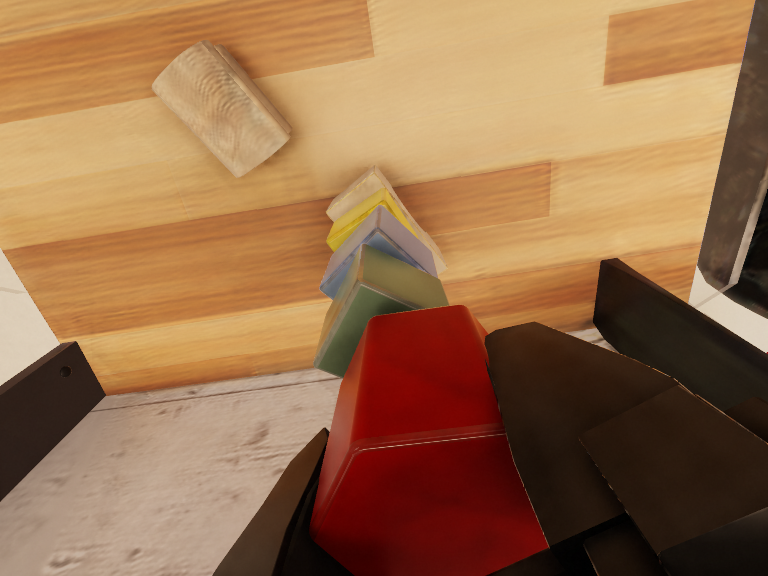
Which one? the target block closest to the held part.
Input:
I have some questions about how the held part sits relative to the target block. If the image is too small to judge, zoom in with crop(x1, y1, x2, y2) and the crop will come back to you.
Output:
crop(230, 180, 610, 560)
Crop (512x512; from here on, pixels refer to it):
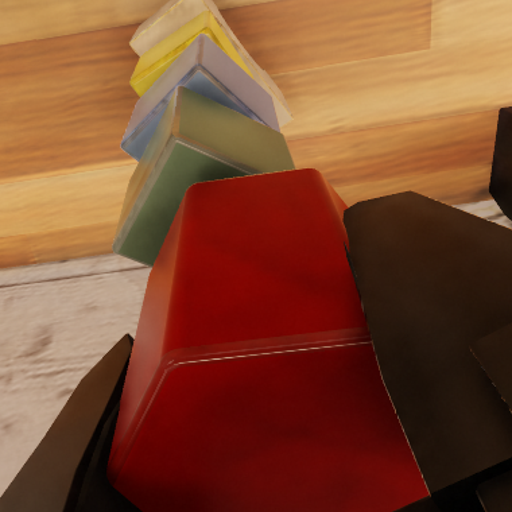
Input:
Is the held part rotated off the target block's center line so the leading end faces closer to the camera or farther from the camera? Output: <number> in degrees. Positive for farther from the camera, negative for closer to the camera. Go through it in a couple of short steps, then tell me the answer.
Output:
Leading end at x=263, y=263
30 mm back along its center line: x=286, y=399
If it were straight, that would be at x=292, y=409
The difference has a component of 9.3 px closer to the camera
At about 5.28 px/mm, that's 9.3 / 5.28 = 1.8 mm
Its tail end leans asin(1.8 / 30) = 3° that way, so its leading end points farther from the camera
=> +3
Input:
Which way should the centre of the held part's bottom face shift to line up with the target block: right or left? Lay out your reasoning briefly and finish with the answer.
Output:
Leading end at x=263, y=263, target block at x=206, y=225
Gap along the axis ≈ 6.6 mm
Pushed straight on, it lands at x=258, y=242
Its miss has a component of 49.8 px right
Scale that way ≈ 5.07 px/mm
Offset = 49.8 / 5.07 = 9.8 mm
=> left
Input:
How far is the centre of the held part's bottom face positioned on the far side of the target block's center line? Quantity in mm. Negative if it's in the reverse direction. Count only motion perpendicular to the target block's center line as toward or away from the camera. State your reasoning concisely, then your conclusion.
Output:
Leading end at x=263, y=263, target block at x=206, y=225
Gap along the axis ≈ 6.6 mm
Pushed straight on, it lands at x=258, y=242
Its miss has a component of 22.5 px farther from the camera
Scale that way ≈ 4.23 px/mm
Offset = 22.5 / 4.23 = 5.3 mm
=> +5.3
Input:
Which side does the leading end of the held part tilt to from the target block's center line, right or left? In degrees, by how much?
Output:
right, 1°
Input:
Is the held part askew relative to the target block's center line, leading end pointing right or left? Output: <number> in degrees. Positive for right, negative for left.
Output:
+1
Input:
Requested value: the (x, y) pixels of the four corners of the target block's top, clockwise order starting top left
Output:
x=172, y=132, x=310, y=195, x=235, y=304, x=108, y=255
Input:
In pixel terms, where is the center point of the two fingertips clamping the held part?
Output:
x=270, y=328
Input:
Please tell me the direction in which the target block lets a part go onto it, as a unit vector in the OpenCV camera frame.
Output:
[-0.02, -0.41, 0.91]
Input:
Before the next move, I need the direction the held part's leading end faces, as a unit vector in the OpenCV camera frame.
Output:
[0.01, -0.36, 0.93]
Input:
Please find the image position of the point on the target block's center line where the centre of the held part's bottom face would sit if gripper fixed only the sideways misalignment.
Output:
x=207, y=246
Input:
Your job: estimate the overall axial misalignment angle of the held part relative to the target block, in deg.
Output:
4°
